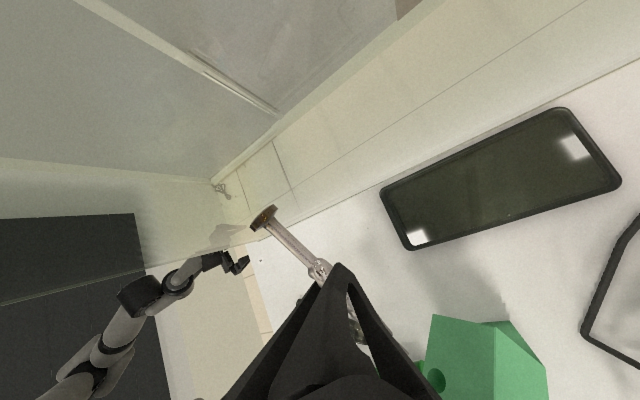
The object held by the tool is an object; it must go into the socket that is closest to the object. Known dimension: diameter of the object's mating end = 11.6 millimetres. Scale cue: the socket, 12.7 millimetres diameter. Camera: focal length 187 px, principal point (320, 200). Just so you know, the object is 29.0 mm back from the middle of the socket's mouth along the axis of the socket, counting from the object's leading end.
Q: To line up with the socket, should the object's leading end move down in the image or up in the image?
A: Down

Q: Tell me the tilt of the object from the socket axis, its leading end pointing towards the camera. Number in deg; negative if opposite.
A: +1.9

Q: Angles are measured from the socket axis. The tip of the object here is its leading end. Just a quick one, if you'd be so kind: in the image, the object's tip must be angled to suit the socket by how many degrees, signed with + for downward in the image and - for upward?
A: -6.7°

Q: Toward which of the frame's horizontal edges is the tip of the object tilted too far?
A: Toward the bottom edge
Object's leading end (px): (407, 353)
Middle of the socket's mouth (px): (436, 380)
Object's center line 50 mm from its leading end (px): (352, 302)
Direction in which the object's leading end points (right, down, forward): [0.71, 0.70, 0.08]
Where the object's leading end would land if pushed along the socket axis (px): (438, 375)
